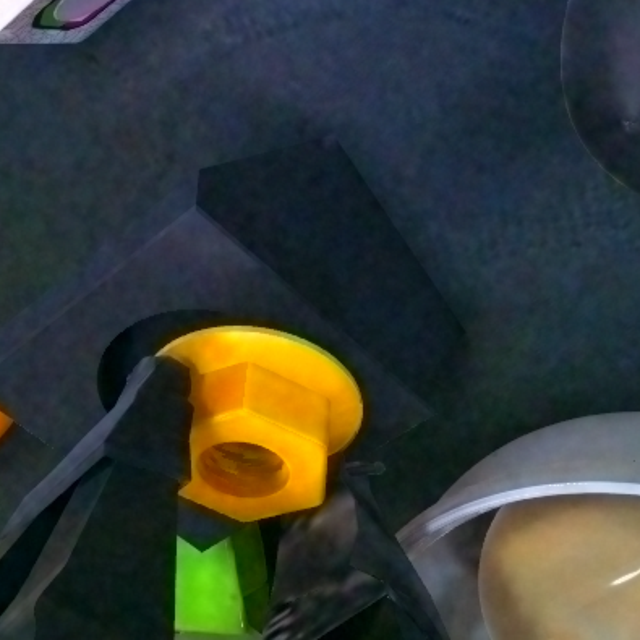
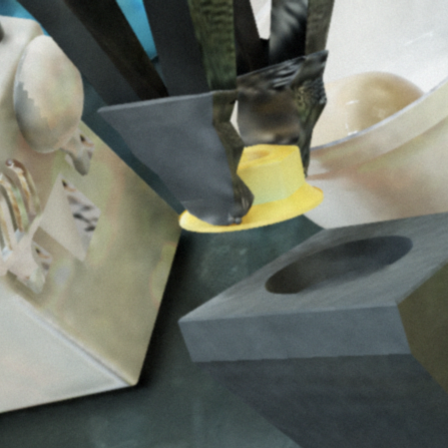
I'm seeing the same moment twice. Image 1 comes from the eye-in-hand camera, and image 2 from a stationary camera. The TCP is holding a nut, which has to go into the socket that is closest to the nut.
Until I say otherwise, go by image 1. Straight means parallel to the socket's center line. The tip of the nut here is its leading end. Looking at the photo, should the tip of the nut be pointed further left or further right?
It should be pointed further left.
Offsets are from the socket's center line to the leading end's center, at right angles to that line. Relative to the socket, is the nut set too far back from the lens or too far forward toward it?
Too far forward toward the lens, 14.9 mm.
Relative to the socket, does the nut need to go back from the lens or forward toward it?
Back from the lens, 14.9 mm.
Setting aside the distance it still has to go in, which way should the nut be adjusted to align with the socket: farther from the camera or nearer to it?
Farther
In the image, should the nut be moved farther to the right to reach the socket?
No
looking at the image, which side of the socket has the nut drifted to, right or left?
right
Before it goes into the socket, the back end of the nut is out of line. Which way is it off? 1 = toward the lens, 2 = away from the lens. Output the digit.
2
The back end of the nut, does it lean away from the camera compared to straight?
Yes
